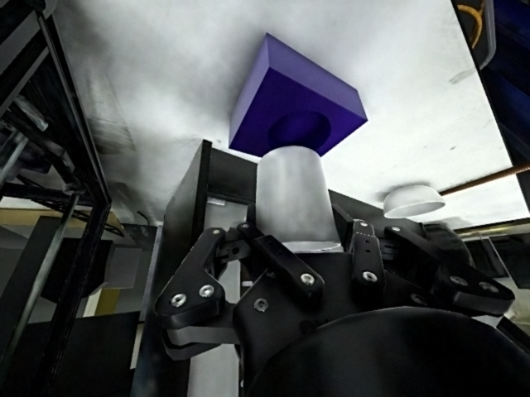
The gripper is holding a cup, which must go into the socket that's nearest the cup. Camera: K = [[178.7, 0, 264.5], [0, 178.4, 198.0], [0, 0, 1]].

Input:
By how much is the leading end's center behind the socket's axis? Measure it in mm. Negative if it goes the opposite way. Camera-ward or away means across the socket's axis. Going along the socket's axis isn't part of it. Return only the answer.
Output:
2
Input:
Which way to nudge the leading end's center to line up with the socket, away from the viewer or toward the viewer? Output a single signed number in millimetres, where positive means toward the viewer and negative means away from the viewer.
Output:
2
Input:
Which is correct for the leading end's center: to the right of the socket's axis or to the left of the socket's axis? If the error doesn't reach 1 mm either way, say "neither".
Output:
left
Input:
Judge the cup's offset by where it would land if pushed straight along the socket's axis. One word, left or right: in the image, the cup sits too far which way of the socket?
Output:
left
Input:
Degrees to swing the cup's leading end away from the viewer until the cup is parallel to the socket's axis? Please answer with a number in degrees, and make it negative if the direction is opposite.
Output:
1
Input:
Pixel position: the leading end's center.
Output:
(288, 164)
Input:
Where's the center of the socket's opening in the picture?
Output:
(298, 137)
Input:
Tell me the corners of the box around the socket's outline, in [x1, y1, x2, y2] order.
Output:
[267, 110, 331, 156]
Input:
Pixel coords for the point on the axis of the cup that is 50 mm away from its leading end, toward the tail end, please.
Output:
(292, 211)
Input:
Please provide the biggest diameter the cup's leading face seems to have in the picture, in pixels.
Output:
60 px
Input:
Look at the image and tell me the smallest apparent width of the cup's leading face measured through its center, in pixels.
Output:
33 px
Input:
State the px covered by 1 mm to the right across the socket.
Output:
1.0
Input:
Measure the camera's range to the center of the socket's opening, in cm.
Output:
20.1 cm
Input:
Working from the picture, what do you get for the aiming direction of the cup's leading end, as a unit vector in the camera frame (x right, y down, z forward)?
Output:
[-0.02, -0.92, 0.38]
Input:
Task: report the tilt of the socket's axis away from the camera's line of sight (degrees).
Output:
49 deg
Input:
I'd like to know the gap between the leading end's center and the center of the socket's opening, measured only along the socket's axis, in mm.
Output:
30 mm
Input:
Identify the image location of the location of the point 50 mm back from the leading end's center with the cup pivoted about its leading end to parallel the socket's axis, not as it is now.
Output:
(293, 210)
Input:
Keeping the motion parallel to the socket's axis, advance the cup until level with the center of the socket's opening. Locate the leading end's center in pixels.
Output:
(286, 140)
